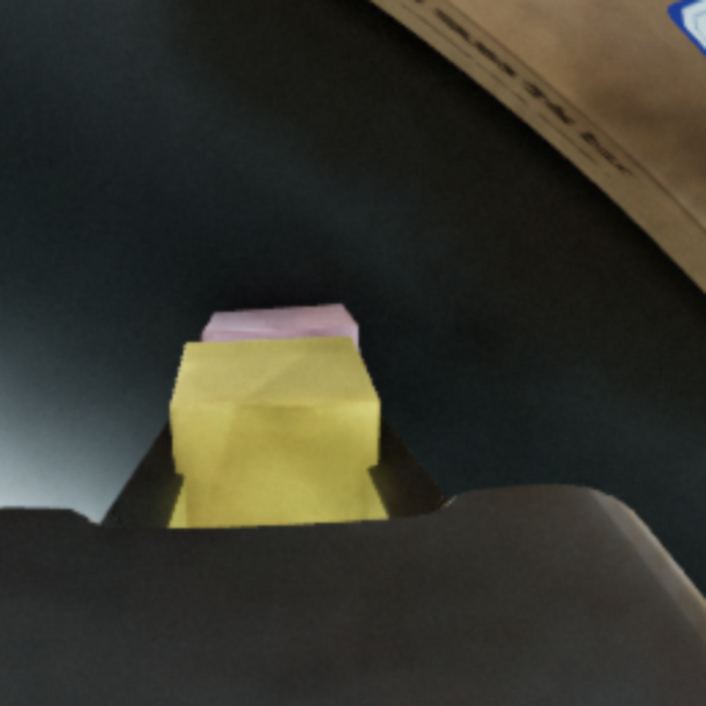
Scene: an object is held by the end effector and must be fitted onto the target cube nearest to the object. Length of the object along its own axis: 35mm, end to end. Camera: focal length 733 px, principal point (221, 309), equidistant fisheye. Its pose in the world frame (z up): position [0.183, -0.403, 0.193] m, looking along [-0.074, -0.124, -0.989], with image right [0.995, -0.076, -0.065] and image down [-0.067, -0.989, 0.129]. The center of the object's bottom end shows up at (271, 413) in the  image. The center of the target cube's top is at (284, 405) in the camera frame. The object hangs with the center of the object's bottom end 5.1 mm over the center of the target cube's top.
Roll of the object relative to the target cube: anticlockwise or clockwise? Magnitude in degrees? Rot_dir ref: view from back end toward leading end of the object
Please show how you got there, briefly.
Across its leading end, its midline runs from (191, 416) to (352, 410)
Matched to the target cube, that would run from (191, 418) to (352, 407)
So it's rolled about 2° clockwise
=> clockwise, 2°
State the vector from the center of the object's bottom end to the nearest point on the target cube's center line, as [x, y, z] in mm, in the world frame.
[2.9, 0.4, 0.0]
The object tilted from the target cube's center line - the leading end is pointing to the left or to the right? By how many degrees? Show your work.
Leading end at (271, 413)
30 mm back along its center line: (275, 481)
If it were straight, that would be at (272, 459)
The difference has a component of 2.9 px to the right
At about 5.62 px/mm, that's 2.9 / 5.62 = 0.5 mm
Its back end leans asin(0.5 / 30) = 1° that way, so its leading end points to the left
=> left, 1°
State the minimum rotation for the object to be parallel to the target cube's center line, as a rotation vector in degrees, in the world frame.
[-8, -1, 0]
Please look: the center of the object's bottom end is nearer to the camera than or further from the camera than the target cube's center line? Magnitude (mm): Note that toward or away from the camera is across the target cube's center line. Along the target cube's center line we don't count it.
further, 0.4 mm
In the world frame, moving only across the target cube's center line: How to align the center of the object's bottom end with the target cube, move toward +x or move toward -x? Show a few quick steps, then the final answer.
Move to the right ≈ 2.9 mm, along [1.00, -0.02, 0.00]
Move further from the camera ≈ -0.4 mm, along [-0.02, -1.00, 0.00]
x: 2.9 × 1.0 + -0.4 × -0.02 = 2.9 mm
=> +x
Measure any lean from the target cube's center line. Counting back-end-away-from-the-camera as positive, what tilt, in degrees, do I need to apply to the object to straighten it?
-8 degrees
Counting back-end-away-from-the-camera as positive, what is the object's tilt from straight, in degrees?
8 degrees
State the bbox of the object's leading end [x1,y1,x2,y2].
[185, 334, 352, 485]
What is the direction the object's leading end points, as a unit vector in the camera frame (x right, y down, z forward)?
[0.04, -0.27, 0.96]
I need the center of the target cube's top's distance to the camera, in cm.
16.4 cm
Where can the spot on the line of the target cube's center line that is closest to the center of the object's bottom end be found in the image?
(285, 411)
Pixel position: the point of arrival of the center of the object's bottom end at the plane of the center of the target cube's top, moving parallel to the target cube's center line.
(271, 407)
